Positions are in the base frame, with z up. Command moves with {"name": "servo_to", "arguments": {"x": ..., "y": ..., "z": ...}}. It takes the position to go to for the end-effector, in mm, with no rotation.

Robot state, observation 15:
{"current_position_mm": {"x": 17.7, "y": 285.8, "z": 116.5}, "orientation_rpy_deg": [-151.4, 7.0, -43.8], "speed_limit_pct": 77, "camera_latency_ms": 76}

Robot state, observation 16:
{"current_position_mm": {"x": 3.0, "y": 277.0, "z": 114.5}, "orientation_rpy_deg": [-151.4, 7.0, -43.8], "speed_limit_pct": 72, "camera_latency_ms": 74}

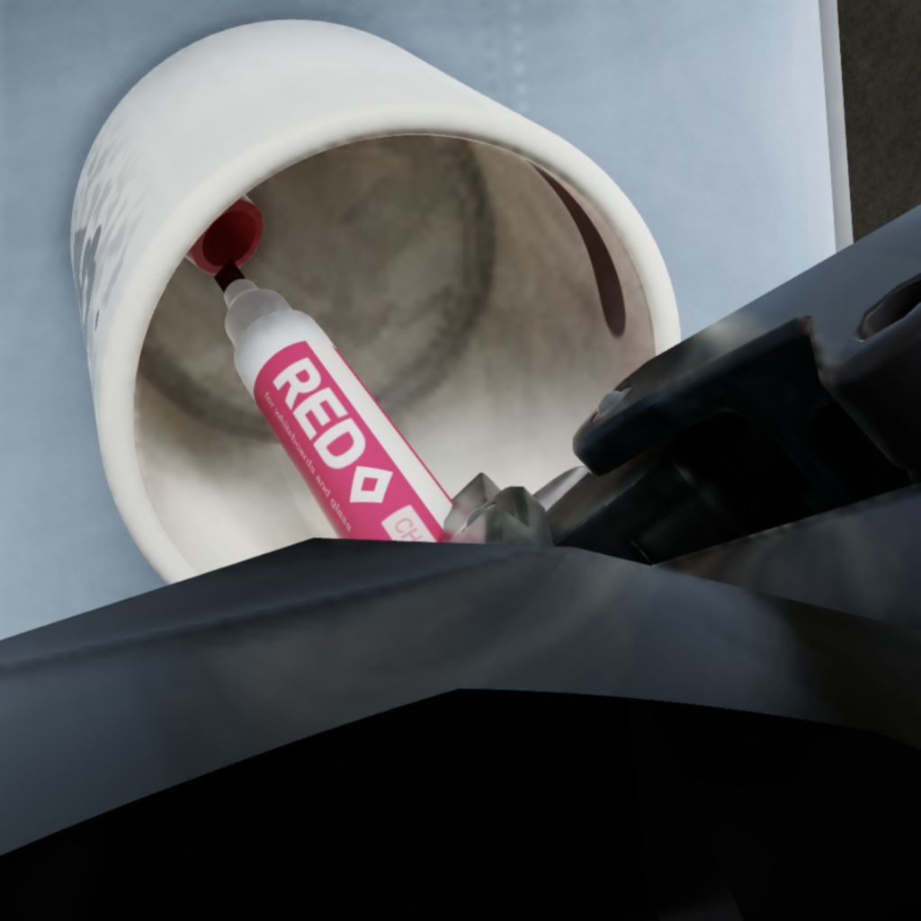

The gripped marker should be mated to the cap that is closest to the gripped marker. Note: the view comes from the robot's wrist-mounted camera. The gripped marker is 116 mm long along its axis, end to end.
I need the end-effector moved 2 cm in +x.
{"name": "servo_to", "arguments": {"x": 23.0, "y": 277.0, "z": 114.5}}
